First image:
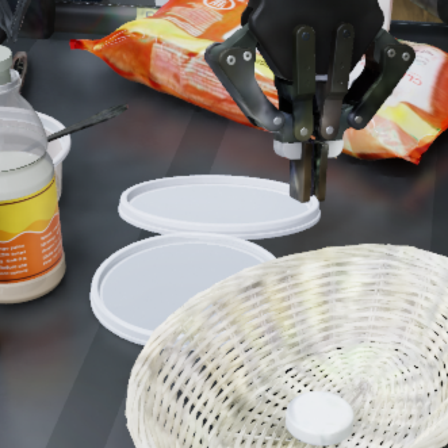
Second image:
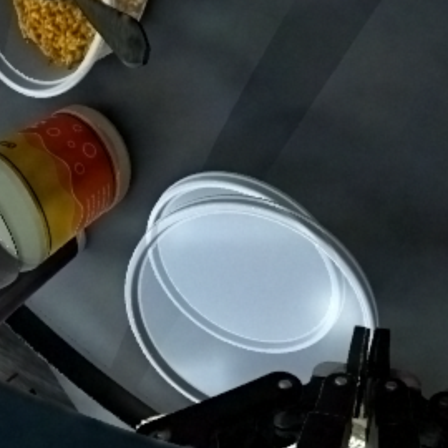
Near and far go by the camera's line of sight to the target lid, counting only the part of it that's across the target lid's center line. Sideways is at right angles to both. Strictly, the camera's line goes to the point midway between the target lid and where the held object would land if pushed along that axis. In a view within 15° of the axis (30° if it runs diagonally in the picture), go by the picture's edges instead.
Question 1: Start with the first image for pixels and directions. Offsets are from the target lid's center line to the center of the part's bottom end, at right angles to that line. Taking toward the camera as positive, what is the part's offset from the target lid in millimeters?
-17.4 mm
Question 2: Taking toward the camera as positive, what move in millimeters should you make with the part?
17.4 mm
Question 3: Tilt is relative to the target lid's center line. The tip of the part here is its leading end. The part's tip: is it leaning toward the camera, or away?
toward
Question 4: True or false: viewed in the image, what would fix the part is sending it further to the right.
False
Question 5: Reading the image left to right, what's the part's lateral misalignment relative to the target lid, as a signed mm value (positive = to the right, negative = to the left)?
+19.1 mm
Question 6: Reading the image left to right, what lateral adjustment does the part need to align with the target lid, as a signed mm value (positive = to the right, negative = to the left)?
-19.1 mm
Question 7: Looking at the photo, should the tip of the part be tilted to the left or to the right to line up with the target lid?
To the right.
